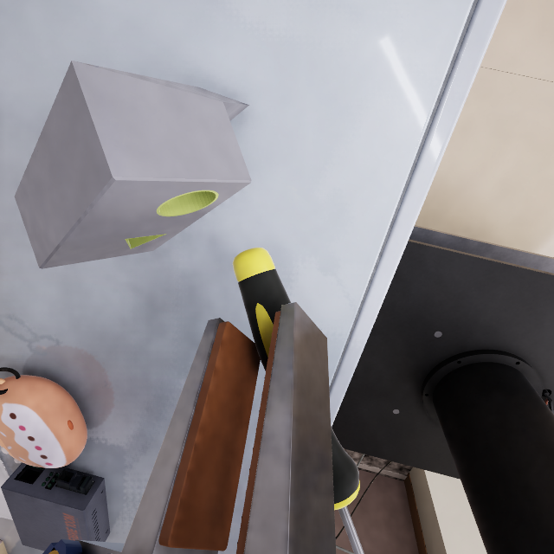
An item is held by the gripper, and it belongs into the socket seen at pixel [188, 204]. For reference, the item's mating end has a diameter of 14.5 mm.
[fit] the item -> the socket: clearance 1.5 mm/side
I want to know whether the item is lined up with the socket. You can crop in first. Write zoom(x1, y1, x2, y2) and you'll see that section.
zoom(130, 190, 310, 370)
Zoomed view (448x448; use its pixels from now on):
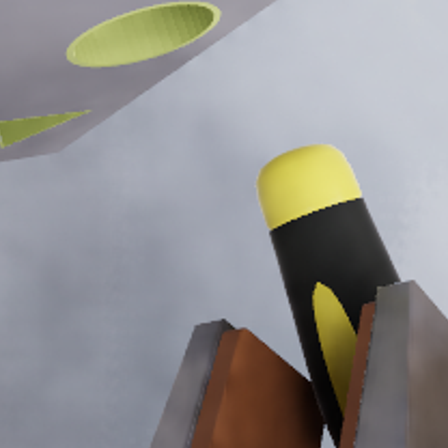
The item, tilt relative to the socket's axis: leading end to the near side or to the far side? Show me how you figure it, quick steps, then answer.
If it were straight, the item would be seen about 83° from end-on
It's seen about 80° from end-on
Its back end leans 83 - 80 = 3° to the near side, so its leading end points to the far side
So: Far side
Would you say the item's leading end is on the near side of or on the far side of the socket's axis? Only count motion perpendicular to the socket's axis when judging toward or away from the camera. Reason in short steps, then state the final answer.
Leading end at x=292, y=151, socket at x=145, y=36
Gap along the axis ≈ 18.1 mm
Pushed straight in, it lands at x=248, y=27
Its miss has a component of 22.9 px to the far side
Scale that way ≈ 2.35 px/mm
Offset = 22.9 / 2.35 = 9.7 mm
So: Far side
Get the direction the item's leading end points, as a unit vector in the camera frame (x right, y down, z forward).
[-0.35, -0.93, 0.07]
